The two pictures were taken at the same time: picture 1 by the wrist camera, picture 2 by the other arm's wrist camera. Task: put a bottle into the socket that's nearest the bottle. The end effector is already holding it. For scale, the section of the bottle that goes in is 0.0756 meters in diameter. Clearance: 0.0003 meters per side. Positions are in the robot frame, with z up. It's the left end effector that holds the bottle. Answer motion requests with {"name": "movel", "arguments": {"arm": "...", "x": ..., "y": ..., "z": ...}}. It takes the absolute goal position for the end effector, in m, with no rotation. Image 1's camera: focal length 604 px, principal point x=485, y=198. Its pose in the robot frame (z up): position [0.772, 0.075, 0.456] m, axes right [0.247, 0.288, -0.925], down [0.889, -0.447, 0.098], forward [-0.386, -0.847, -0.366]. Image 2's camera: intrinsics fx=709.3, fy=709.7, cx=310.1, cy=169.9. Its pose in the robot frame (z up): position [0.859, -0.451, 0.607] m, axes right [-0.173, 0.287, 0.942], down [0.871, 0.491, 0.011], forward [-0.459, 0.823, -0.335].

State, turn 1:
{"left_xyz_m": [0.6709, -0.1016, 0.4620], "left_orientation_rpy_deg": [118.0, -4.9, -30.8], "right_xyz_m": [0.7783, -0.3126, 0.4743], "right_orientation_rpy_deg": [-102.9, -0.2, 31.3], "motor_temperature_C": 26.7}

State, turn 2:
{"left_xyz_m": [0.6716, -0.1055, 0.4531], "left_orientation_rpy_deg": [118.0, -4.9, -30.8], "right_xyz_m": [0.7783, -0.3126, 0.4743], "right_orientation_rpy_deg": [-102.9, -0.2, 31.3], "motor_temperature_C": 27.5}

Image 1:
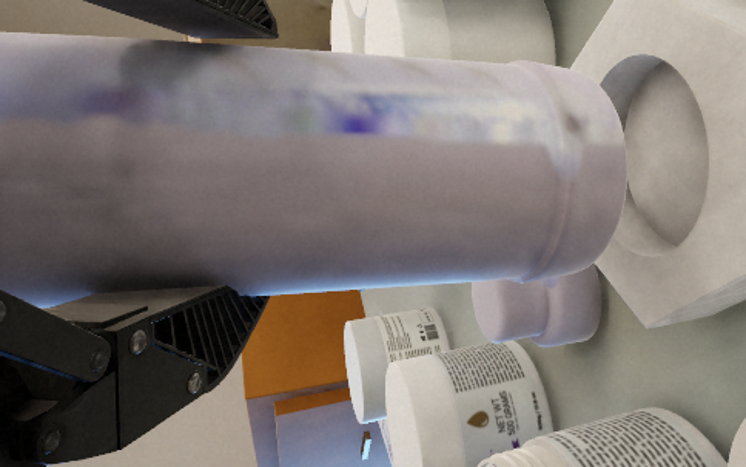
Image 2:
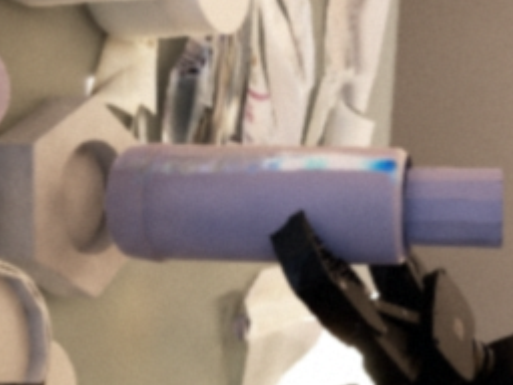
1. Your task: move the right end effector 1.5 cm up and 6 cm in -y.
{"name": "movel", "arguments": {"arm": "right", "x": 0.7783, "y": -0.3726, "z": 0.4893}}
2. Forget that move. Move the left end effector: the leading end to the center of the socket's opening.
{"name": "movel", "arguments": {"arm": "left", "x": 0.6685, "y": -0.1039, "z": 0.4243}}
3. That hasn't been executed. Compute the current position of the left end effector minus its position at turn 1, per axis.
[0.0007, -0.0039, -0.0089]
